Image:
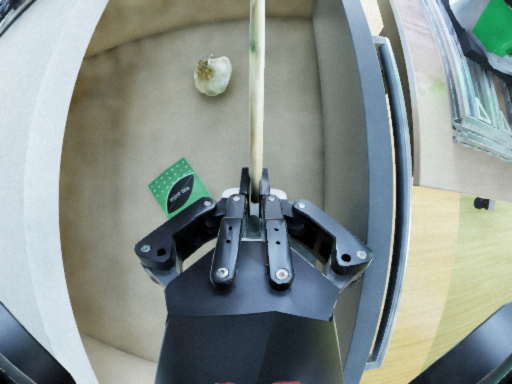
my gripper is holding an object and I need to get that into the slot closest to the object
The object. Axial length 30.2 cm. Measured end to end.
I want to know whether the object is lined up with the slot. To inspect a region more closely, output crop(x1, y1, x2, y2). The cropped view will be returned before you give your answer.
crop(160, 90, 330, 260)
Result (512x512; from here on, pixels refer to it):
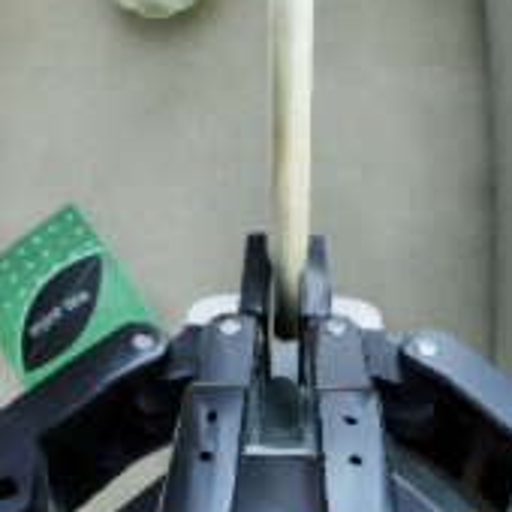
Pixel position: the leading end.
(286, 331)
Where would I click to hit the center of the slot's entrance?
(281, 401)
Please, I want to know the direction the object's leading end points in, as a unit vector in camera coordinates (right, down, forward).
[-0.01, 0.95, 0.32]
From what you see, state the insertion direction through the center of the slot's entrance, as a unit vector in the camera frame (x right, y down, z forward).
[0.05, 0.89, 0.45]
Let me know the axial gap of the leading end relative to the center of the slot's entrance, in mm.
19.7
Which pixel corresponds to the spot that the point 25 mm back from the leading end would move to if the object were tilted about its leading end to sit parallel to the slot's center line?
(281, 242)
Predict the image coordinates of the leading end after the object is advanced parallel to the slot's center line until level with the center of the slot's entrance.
(290, 392)
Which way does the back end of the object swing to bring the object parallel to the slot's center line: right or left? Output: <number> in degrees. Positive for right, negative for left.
-4
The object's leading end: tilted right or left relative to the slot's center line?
Left
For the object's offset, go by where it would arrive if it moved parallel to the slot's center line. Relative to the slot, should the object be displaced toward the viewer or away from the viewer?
Toward the viewer
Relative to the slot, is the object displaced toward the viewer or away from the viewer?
Away from the viewer
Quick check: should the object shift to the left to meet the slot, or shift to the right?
It should shift to the left.
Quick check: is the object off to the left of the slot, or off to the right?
It's off to the right.
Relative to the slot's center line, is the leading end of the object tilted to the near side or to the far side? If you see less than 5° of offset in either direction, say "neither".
Near side
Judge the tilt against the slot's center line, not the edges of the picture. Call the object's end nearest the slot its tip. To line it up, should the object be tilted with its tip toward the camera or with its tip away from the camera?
Tilt it 8° with its tip away from the camera.
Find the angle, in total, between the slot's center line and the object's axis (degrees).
9
